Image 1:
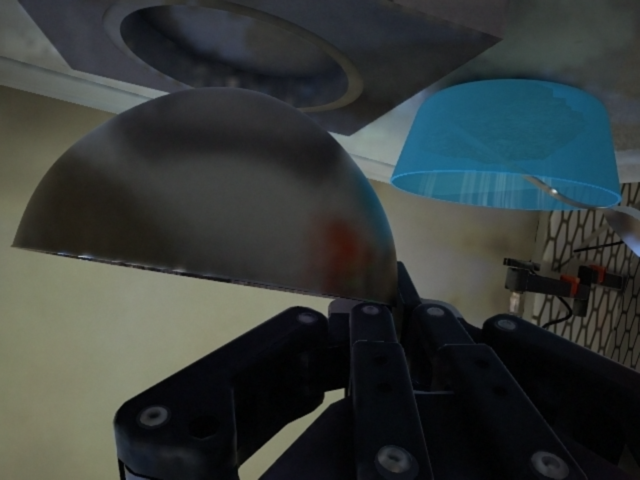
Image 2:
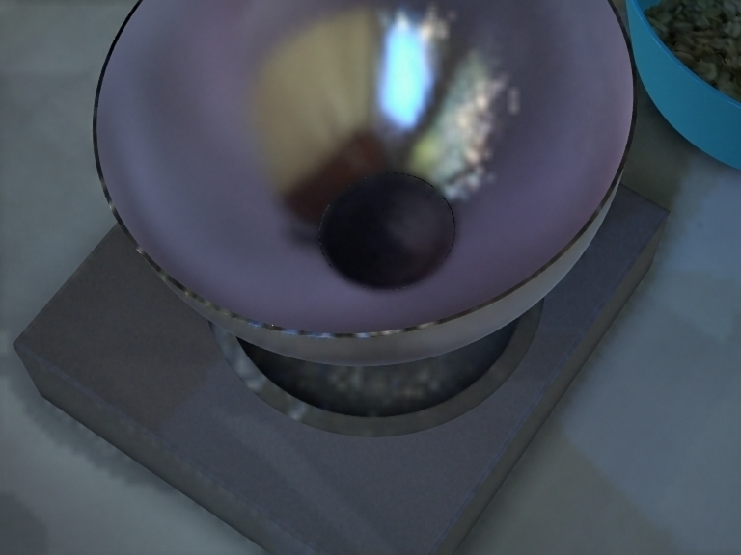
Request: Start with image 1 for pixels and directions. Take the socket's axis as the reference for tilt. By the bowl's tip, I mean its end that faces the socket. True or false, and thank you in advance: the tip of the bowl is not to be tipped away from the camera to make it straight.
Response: True
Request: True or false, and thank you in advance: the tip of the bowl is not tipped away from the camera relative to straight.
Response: False
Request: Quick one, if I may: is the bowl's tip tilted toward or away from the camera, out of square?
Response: Away
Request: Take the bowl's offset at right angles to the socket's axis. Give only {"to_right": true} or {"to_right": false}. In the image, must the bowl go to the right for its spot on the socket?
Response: {"to_right": false}
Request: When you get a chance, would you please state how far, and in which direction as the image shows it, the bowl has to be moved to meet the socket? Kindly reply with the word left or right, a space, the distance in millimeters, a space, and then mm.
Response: left 7 mm
